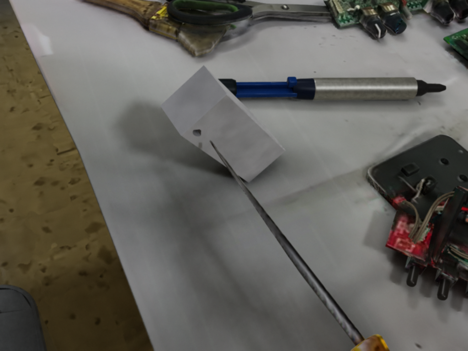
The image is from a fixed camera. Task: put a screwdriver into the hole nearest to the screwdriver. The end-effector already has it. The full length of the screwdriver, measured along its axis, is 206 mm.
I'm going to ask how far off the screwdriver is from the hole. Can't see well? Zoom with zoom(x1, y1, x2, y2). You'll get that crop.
zoom(160, 90, 260, 190)
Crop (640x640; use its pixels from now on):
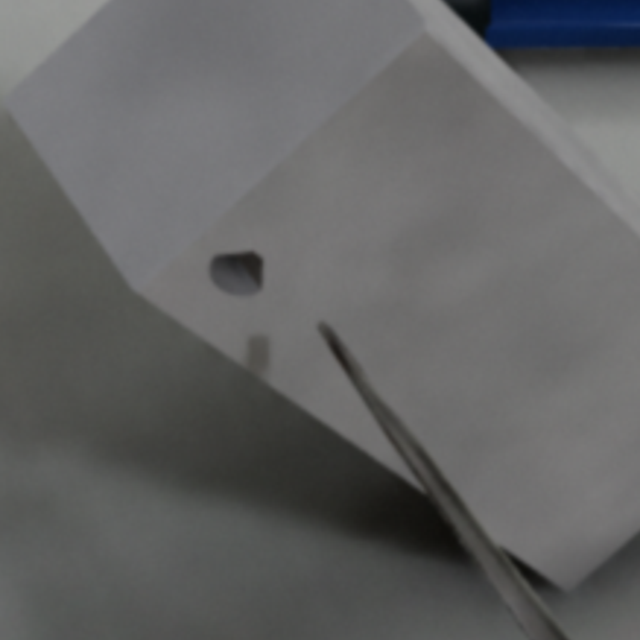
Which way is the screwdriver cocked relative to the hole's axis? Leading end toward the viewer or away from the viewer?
Toward
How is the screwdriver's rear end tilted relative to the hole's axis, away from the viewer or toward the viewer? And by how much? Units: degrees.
3 deg away
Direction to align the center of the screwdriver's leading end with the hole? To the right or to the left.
Left
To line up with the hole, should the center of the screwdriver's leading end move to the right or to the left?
Left
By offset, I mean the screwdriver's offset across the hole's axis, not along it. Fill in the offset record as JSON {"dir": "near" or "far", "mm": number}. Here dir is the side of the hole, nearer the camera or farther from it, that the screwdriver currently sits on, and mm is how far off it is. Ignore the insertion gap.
{"dir": "far", "mm": 1.4}
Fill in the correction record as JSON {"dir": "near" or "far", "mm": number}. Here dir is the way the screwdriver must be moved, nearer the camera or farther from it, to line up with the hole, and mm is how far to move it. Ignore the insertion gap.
{"dir": "near", "mm": 1.4}
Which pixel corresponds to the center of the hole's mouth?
(239, 272)
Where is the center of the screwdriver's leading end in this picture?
(322, 326)
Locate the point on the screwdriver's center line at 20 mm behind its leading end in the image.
(444, 496)
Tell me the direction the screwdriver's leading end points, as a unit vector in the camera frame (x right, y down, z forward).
[-0.52, -0.72, 0.46]
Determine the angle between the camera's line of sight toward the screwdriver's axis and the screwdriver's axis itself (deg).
58
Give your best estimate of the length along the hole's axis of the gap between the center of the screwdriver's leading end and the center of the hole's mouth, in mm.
8.7
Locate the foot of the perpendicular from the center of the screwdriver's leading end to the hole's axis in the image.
(288, 340)
